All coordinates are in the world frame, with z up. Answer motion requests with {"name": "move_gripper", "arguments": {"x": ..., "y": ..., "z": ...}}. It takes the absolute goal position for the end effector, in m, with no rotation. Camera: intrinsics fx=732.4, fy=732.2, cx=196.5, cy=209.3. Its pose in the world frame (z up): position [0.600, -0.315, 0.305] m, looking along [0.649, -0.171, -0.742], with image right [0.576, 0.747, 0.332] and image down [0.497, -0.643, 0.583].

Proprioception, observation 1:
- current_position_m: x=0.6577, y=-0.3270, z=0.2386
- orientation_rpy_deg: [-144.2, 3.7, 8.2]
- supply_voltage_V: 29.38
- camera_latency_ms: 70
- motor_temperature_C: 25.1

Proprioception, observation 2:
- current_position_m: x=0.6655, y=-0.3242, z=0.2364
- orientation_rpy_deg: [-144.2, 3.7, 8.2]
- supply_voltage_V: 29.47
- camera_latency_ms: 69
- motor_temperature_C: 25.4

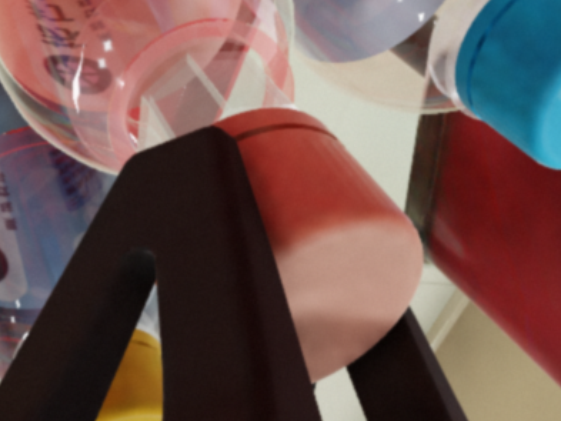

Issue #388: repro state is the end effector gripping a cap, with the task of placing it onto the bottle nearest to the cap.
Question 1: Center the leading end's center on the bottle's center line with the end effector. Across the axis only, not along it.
{"name": "move_gripper", "arguments": {"x": 0.6697, "y": -0.3219, "z": 0.2364}}
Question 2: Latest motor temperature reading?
25.4 C
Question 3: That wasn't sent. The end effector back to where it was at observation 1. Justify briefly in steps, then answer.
Now at x=0.6655, y=-0.3242, z=0.2364
Move by x=-0.0078, y=-0.0028, z=0.0022
x: 0.6655 - 0.0078 = 0.6577
y: -0.3242 - 0.0028 = -0.3270
z: 0.2364 + 0.0022 = 0.2386
Answer: {"name": "move_gripper", "arguments": {"x": 0.6577, "y": -0.3270, "z": 0.2386}}
